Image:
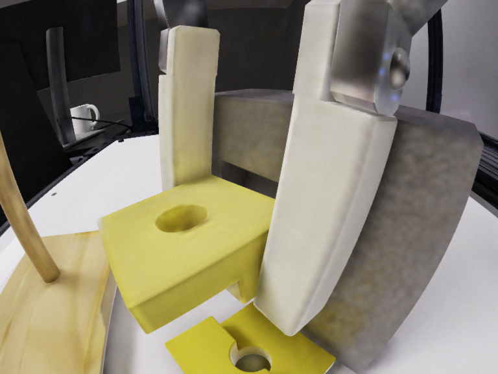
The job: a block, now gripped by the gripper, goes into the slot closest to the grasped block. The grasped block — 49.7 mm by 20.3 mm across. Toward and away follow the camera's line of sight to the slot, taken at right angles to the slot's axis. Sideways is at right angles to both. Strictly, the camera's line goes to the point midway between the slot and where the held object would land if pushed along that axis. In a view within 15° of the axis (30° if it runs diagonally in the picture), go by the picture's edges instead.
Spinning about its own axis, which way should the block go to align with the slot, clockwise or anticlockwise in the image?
It should go clockwise.
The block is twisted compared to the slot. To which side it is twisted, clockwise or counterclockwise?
Counterclockwise
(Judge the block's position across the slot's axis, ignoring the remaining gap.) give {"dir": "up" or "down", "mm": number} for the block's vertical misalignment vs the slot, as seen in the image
{"dir": "down", "mm": 0.8}
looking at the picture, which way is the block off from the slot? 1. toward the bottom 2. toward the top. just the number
1
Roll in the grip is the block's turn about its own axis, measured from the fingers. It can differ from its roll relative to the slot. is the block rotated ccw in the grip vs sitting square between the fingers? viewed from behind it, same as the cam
yes
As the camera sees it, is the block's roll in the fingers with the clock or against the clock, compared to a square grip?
against the clock
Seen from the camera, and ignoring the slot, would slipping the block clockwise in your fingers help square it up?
Yes
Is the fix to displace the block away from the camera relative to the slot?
No
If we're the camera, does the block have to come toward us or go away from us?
toward us
